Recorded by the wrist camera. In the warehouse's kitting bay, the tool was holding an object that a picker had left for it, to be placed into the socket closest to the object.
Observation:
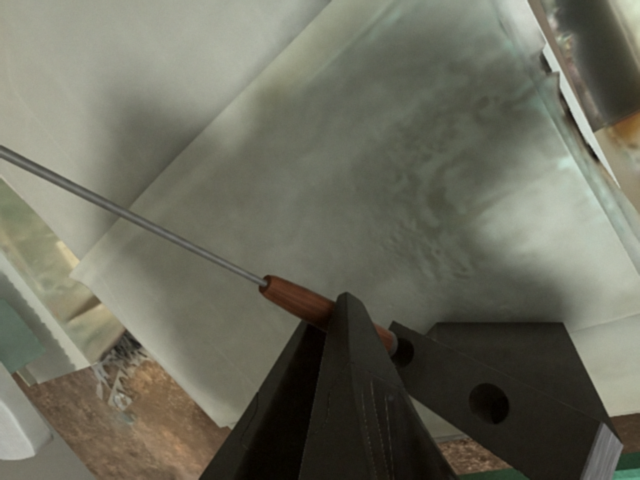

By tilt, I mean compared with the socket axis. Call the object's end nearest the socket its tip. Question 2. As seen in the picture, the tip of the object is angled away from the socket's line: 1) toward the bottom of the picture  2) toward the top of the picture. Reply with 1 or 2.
2
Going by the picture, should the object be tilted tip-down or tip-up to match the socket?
tip-down
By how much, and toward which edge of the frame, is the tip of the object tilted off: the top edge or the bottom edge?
3° toward the top edge
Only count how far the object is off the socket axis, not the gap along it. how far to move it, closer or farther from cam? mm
closer, 4.1 mm
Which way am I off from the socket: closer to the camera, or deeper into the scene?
Deeper into the scene.
